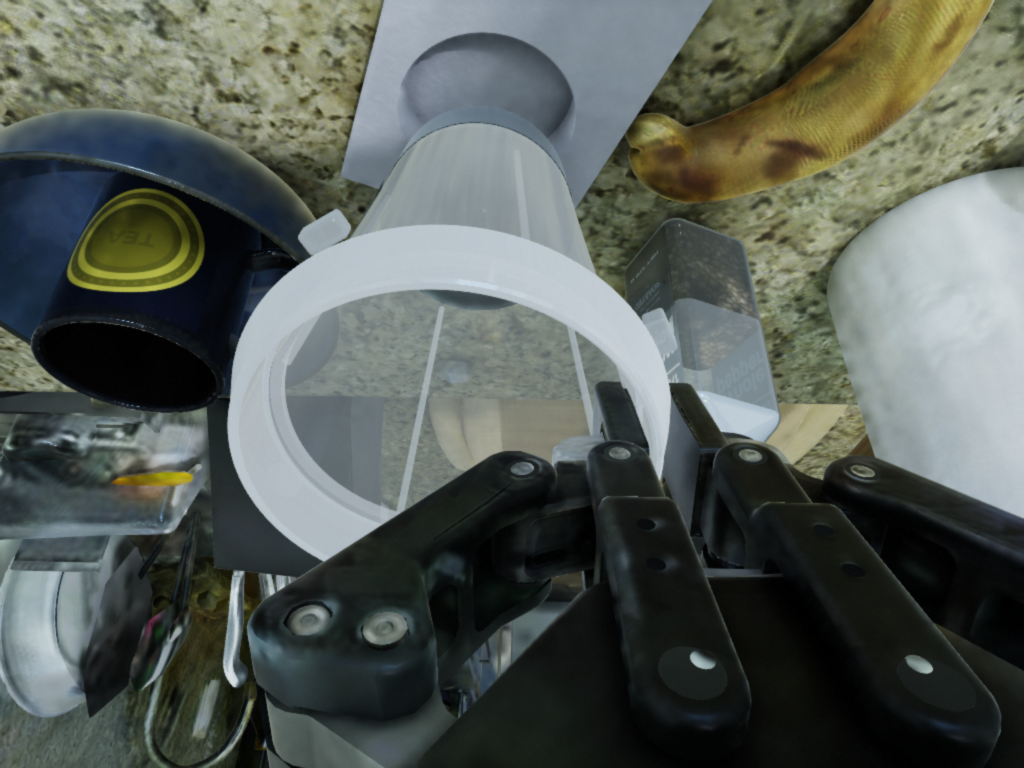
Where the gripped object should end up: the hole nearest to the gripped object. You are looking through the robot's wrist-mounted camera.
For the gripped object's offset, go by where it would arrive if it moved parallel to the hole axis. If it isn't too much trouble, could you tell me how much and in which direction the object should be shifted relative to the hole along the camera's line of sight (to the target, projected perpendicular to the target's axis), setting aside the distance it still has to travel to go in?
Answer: 10.2 mm toward the camera
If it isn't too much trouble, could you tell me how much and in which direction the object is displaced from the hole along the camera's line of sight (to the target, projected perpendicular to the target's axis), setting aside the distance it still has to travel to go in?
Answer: 10.2 mm away from the camera
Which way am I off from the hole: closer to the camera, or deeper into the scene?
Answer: Deeper into the scene.
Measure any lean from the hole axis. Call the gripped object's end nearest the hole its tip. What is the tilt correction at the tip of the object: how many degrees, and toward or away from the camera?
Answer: 19° toward the camera
